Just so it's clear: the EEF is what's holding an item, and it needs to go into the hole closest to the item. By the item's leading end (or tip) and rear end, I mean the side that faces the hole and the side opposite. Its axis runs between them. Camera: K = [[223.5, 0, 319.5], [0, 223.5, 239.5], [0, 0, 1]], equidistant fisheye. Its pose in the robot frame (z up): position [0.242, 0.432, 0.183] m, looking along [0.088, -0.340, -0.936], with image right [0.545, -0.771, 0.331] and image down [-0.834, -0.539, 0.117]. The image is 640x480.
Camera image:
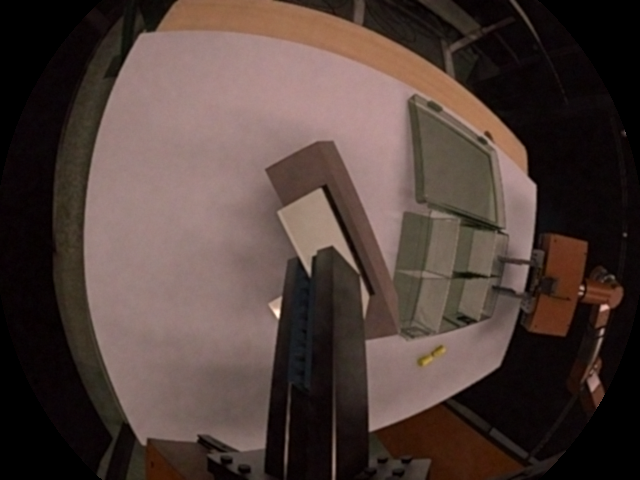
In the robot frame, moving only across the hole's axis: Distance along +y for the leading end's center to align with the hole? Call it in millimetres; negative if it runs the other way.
-1.6
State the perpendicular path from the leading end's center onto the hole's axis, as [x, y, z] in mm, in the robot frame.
[0.0, -1.6, 0.5]
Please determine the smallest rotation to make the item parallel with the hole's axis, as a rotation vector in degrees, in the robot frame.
[3, 1, 1]
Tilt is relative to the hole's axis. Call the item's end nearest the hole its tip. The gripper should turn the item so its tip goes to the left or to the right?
So the tip goes to the left.
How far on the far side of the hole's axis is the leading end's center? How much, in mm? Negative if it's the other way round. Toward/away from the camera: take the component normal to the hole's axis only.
-0.6
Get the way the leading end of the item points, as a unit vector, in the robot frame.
[0.58, -0.31, -0.76]
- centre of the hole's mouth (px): [350, 246]
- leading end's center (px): [346, 247]
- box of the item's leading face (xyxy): [319, 187, 369, 296]
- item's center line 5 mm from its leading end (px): [344, 251]
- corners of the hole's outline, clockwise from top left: [318, 187], [326, 183], [375, 294], [368, 296]
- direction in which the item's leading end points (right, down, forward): [0.30, -0.40, 0.87]
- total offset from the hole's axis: 1.7 mm
